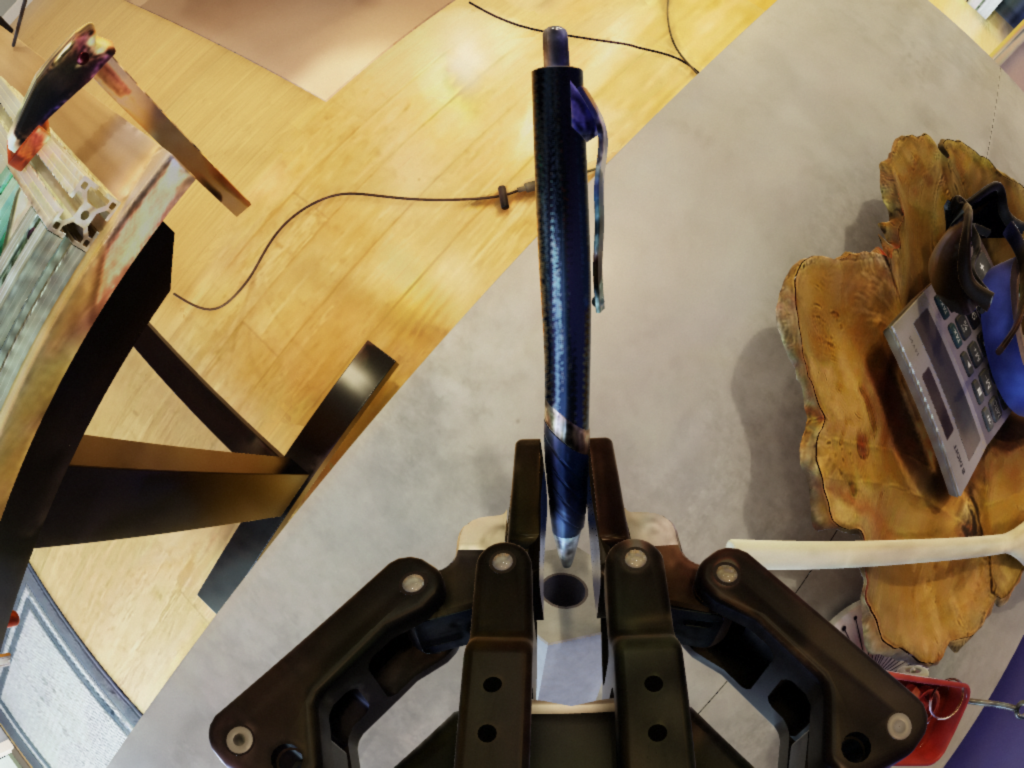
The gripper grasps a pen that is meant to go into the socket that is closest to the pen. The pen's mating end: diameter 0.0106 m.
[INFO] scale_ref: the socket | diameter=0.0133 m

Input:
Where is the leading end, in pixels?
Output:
[566, 564]
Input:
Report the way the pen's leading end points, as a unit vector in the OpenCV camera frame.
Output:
[0.05, 0.91, 0.41]
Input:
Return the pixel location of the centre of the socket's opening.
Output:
[563, 590]
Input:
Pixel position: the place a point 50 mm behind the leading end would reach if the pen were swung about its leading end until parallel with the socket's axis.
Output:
[588, 424]
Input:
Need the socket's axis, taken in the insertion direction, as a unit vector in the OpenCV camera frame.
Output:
[-0.05, 0.91, 0.42]
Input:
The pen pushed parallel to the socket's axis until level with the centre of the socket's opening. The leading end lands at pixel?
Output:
[565, 574]
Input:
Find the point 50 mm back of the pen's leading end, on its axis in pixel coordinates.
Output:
[567, 423]
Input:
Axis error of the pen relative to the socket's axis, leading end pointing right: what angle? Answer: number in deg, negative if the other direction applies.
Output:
6
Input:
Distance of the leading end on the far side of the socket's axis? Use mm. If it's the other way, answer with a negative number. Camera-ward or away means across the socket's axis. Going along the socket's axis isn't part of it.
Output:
7.0
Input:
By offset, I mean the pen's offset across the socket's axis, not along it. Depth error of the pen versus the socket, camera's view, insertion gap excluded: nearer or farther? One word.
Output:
farther
